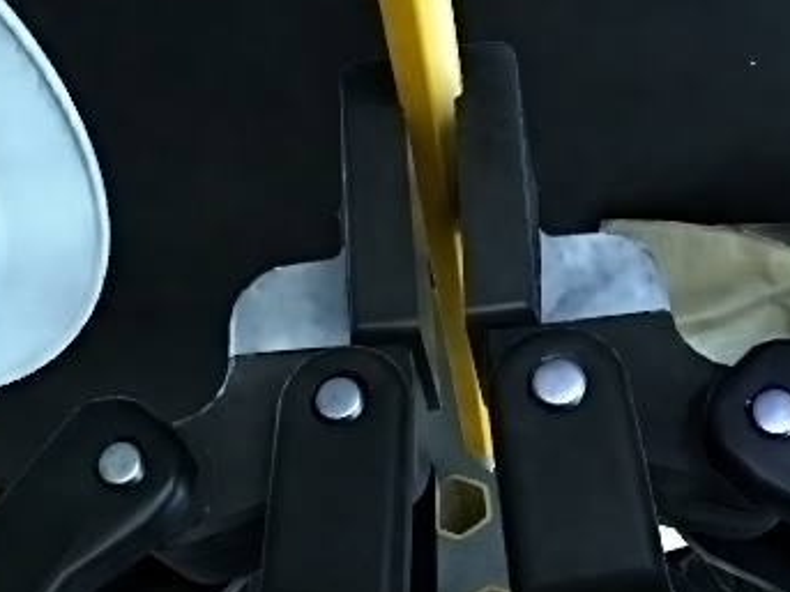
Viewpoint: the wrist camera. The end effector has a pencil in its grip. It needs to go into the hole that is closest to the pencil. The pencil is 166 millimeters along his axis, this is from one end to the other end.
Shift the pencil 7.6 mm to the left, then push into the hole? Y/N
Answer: No. Tilt the pencil's tail end 3° further from the camera, pivoting on its leading end. Then make that move, and push it straight in.
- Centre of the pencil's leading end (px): (488, 471)
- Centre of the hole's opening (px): (457, 506)
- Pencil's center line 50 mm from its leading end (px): (468, 329)
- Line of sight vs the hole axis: 26°
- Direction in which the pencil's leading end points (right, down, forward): [0.16, 0.66, 0.73]
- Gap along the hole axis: 8.9 mm
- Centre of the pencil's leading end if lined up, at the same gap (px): (451, 487)
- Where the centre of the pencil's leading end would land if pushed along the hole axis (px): (492, 491)
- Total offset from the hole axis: 7.8 mm
